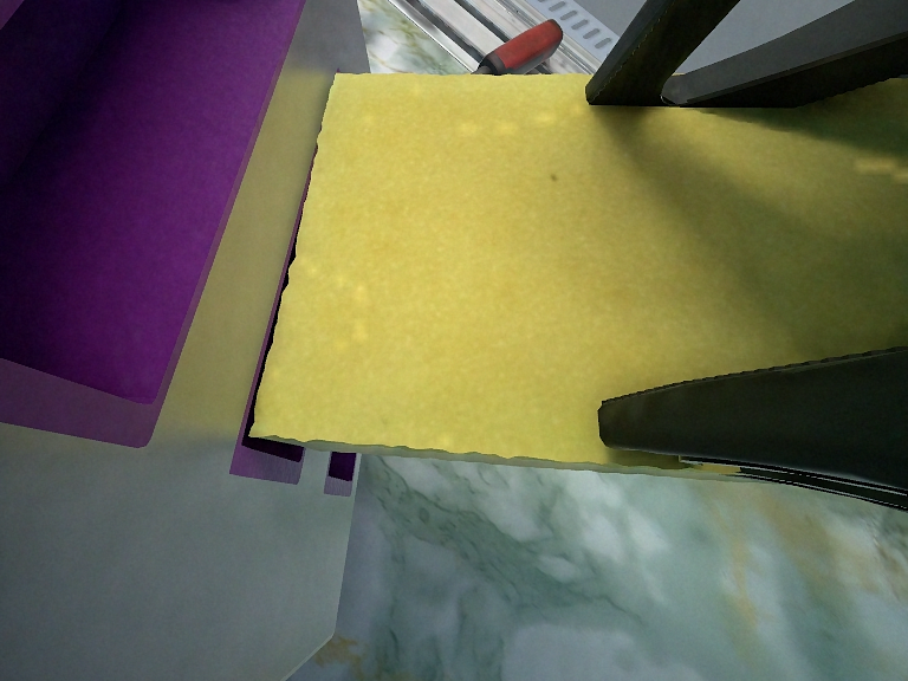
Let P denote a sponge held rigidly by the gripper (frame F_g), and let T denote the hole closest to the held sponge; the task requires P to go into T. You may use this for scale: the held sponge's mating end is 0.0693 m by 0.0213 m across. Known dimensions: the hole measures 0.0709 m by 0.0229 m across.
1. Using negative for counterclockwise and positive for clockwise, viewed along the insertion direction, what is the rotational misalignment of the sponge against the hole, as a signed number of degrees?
-2.9°
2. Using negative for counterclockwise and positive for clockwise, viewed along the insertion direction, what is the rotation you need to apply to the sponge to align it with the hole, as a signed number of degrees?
+2.9°
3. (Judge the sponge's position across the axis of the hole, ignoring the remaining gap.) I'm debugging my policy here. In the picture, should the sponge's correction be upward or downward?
Downward
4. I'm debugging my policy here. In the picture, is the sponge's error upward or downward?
Upward
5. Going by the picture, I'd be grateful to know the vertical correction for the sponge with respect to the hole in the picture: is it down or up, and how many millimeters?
Down, 1.6 mm
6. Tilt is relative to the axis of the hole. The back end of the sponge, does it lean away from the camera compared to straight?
No
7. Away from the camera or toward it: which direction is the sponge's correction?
Away from the camera.
